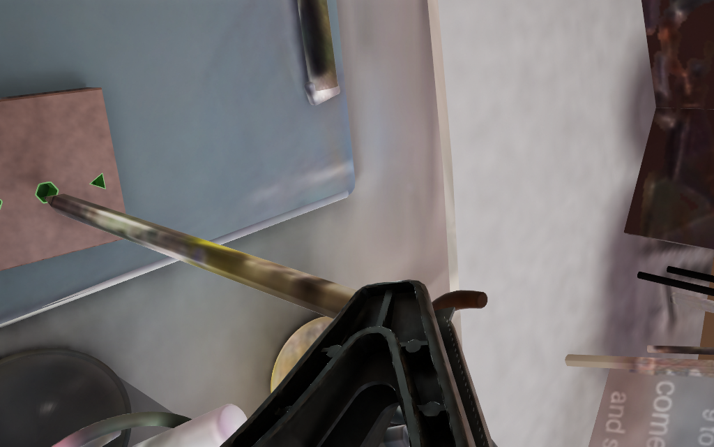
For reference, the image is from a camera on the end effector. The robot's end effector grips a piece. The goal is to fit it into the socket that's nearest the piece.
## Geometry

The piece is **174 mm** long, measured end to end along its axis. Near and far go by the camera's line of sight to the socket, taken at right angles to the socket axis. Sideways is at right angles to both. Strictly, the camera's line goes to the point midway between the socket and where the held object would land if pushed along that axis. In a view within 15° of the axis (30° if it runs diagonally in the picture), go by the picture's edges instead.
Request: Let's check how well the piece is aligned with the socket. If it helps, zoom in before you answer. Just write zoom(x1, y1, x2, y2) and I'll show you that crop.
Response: zoom(0, 150, 100, 250)
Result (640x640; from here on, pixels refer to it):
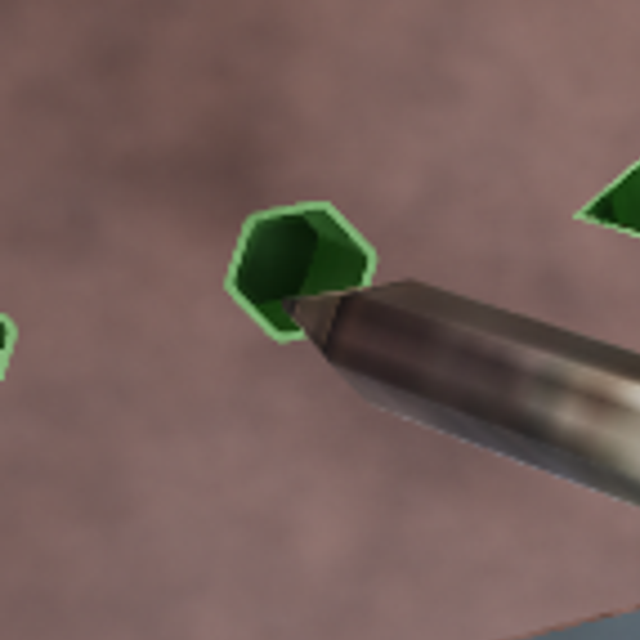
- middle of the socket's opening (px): (301,271)
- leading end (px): (284,303)
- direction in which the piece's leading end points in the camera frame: [-0.72, -0.17, 0.67]
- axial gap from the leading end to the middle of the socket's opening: 5.2 mm
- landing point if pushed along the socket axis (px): (261,291)
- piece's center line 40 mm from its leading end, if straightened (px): (490,409)
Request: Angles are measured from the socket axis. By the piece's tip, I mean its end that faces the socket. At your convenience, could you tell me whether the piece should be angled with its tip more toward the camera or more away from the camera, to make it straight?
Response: Away
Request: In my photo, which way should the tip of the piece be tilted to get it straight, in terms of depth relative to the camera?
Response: Away from the camera
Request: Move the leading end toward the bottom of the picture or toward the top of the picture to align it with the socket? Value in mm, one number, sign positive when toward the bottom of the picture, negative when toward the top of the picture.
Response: -2.1
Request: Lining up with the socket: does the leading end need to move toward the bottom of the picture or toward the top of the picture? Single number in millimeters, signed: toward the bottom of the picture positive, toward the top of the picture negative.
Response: -2.1
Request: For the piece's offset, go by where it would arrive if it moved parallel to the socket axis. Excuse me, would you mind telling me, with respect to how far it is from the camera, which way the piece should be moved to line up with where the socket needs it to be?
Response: Farther from the camera
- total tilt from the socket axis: 8°
